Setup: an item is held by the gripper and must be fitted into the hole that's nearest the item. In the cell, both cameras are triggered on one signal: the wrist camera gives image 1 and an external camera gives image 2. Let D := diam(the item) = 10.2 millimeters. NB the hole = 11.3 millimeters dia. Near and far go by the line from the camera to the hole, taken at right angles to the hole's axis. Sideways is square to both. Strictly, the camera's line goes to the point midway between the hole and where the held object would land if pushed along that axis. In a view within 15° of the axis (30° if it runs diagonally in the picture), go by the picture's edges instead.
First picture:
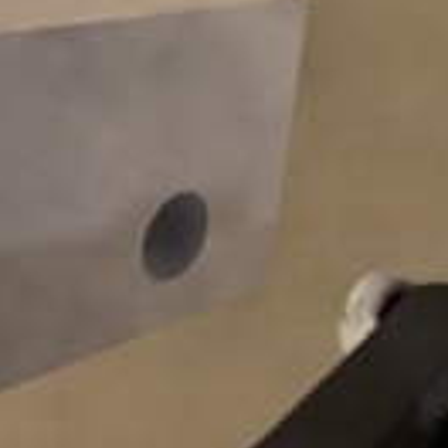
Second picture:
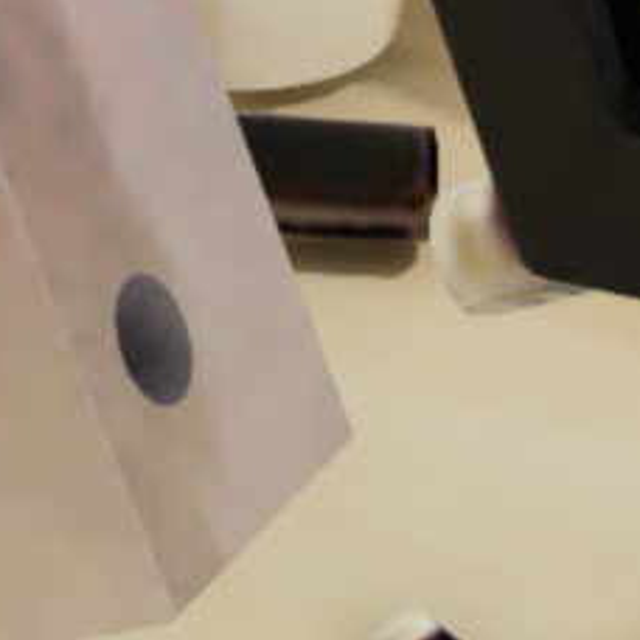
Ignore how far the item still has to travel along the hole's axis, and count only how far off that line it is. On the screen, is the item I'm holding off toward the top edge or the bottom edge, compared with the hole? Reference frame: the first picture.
top
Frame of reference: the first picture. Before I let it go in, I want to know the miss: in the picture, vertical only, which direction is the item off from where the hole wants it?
Up
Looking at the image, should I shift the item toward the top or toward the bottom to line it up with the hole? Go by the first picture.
Shift it toward the bottom of the image.
